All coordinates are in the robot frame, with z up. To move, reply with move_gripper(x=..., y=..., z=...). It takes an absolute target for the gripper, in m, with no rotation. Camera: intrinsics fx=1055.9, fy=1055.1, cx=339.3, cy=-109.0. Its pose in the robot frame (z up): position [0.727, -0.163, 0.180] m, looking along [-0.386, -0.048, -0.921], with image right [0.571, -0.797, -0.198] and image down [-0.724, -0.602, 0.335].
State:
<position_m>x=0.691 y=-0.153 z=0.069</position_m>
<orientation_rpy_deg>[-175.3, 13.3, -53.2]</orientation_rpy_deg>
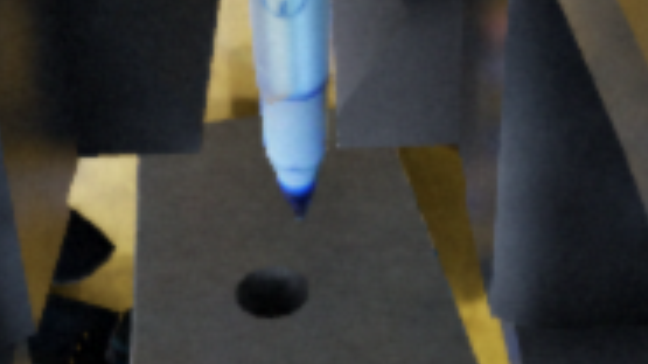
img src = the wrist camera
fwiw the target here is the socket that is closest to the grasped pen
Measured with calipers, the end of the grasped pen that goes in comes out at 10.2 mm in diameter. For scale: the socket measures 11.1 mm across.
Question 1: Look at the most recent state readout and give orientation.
[-175.3, 13.3, -53.2]
